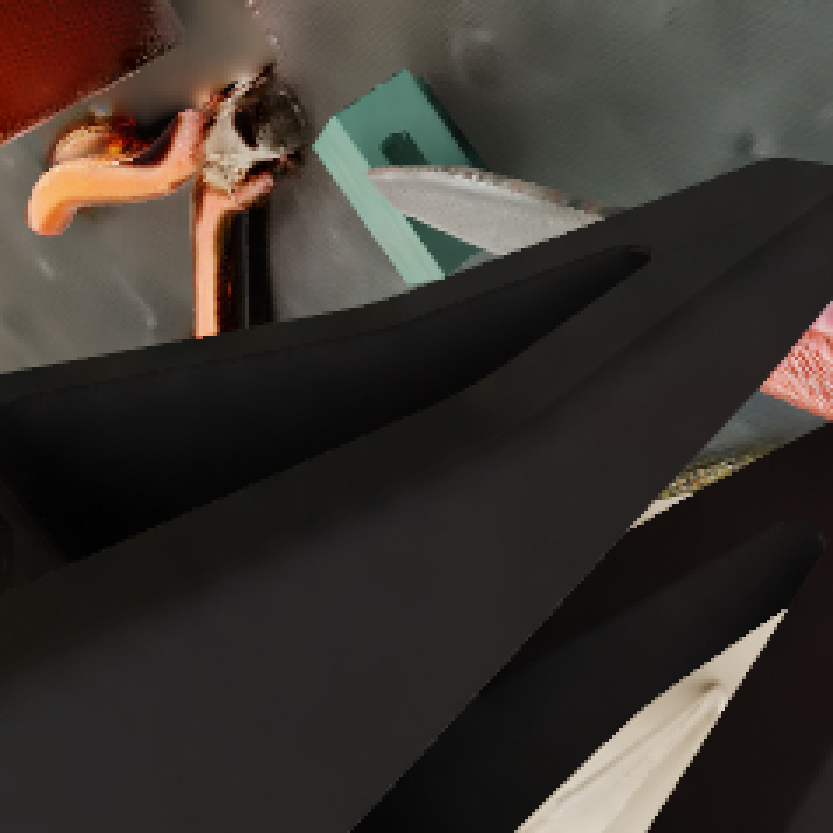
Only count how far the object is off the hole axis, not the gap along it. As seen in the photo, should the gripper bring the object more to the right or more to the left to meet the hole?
It should bring it more to the right.
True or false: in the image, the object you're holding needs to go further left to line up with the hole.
False
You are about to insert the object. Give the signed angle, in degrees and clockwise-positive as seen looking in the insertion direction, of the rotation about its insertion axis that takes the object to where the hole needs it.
+11.8°
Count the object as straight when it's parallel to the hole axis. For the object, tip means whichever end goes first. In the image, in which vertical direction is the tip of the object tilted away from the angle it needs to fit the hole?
Up
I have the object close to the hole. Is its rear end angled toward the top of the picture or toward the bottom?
Bottom
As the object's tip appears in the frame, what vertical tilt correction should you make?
Tip tilted down
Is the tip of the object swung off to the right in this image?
No.
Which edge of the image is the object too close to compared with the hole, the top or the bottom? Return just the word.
bottom
